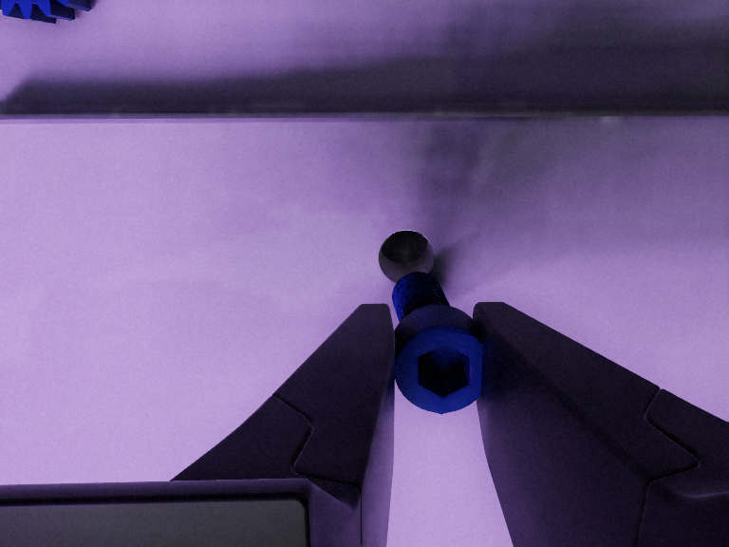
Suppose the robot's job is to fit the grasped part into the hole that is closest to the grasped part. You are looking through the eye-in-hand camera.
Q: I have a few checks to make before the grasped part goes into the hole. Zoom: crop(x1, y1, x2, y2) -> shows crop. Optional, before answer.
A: crop(280, 230, 480, 430)
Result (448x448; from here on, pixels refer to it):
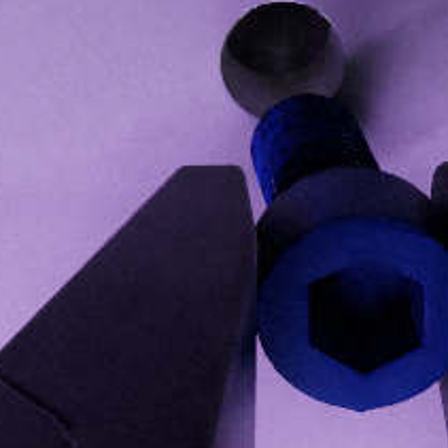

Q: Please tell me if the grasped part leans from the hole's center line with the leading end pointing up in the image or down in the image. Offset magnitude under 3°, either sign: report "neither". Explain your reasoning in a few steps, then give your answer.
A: Leading end at (306, 143)
20 mm back along its center line: (332, 258)
If it were straight, that would be at (323, 231)
The difference has a component of 26.7 px down in the image
At about 15.1 px/mm, that's 26.7 / 15.1 = 1.8 mm
Its rear end leans asin(1.8 / 20) = 5° that way, so its leading end points up in the image
=> up

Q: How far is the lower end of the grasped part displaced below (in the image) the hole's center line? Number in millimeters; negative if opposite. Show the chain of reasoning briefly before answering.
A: Leading end at (306, 143), hole at (282, 62)
Gap along the axis ≈ 1.2 mm
Pushed straight in, it lands at (305, 139)
Its miss has a component of 77.2 px down in the image
Scale that way ≈ 13.06 px/mm
Offset = 77.2 / 13.06 = 5.9 mm
=> 5.9

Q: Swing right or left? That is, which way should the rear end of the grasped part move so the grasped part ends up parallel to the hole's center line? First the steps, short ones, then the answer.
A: Leading end at (306, 143)
20 mm back along its center line: (332, 258)
If it were straight, that would be at (323, 231)
The difference has a component of 9.6 px right
At about 15.95 px/mm, that's 9.6 / 15.95 = 0.6 mm
Its rear end leans asin(0.6 / 20) = 2° that way, so its leading end points left
=> left
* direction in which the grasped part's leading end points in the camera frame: [-0.02, -0.33, 0.94]
